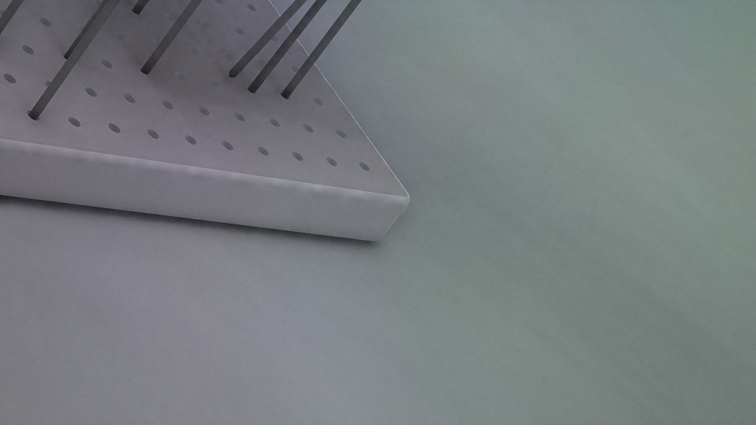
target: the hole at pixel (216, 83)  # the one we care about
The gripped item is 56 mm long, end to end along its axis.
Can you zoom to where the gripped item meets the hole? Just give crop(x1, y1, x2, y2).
crop(180, 0, 320, 140)
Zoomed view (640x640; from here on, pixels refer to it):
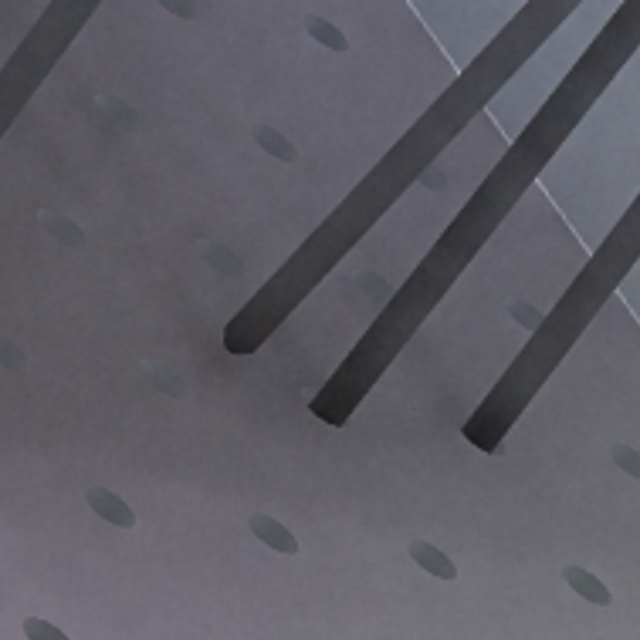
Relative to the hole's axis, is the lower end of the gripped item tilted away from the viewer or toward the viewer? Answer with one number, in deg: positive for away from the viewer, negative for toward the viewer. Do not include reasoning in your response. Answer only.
5
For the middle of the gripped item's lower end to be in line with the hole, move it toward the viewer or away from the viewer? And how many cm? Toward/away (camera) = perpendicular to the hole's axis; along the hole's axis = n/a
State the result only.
toward, 0.5 cm
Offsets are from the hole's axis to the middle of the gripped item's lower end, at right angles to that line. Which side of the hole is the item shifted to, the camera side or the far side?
The far side, 5 mm.
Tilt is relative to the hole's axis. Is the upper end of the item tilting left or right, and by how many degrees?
Right, 5 degrees
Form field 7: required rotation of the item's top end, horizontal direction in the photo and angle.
Left, 5°
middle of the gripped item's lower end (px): [231, 347]
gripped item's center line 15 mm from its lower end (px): [443, 121]
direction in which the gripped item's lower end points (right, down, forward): [-0.62, 0.62, 0.47]
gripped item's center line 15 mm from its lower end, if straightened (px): [424, 90]
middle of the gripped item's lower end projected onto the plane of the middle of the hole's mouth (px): [223, 358]
